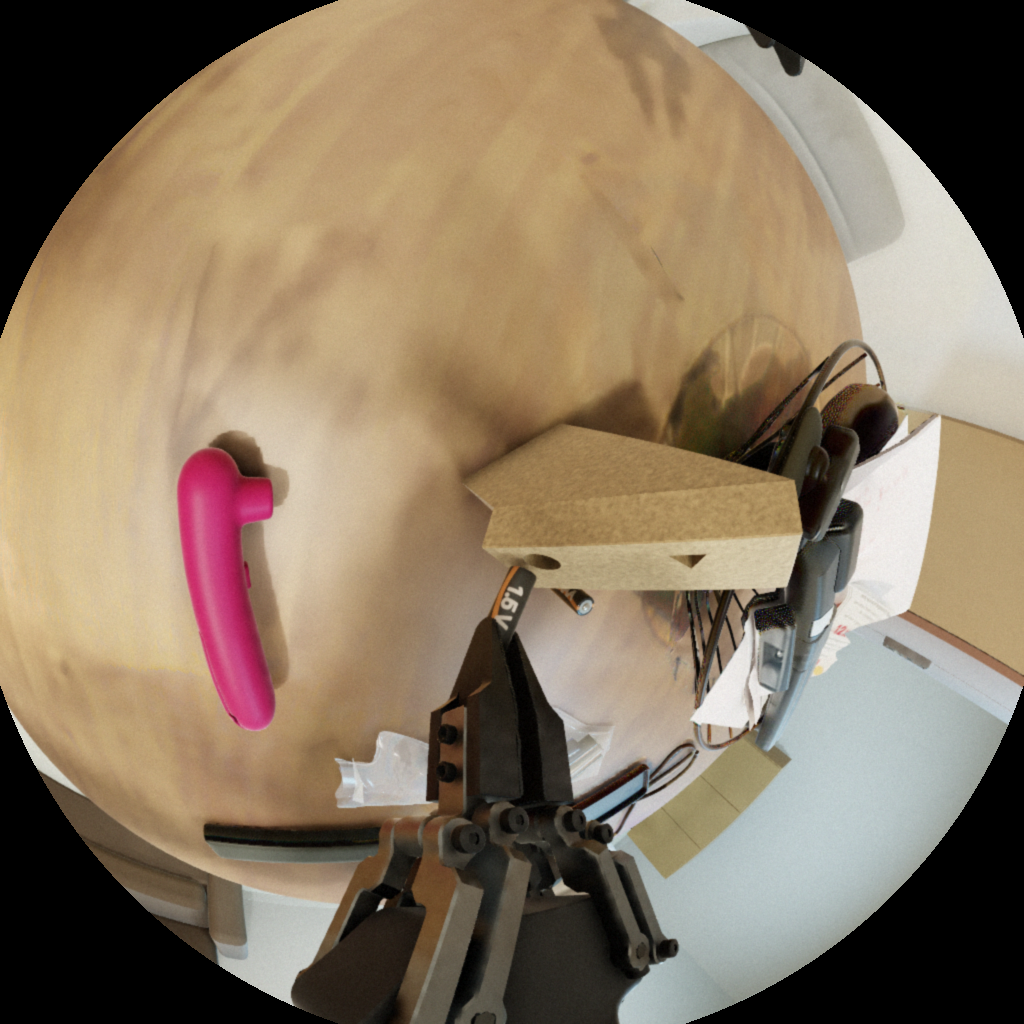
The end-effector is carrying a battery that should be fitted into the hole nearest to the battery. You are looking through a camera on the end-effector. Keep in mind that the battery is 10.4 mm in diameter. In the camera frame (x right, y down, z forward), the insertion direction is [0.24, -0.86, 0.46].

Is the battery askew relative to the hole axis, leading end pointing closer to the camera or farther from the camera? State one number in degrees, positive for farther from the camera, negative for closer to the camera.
0

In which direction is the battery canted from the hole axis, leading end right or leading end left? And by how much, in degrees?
right, 9 degrees

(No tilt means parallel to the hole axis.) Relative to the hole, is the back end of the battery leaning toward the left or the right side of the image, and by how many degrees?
Toward the left side, 9 degrees

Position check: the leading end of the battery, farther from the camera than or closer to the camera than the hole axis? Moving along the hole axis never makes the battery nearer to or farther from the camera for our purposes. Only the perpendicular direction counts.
farther

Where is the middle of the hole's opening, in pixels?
[542, 562]

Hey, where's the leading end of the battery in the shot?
[523, 571]

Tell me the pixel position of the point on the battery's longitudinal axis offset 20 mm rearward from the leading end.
[501, 623]

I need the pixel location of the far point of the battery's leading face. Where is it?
[523, 575]

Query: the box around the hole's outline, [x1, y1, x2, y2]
[523, 554, 560, 569]

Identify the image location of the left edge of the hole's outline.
[523, 557]

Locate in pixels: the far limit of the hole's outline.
[540, 568]

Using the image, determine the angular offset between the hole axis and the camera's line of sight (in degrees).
69 degrees

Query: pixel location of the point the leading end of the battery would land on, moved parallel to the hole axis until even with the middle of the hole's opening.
[525, 563]
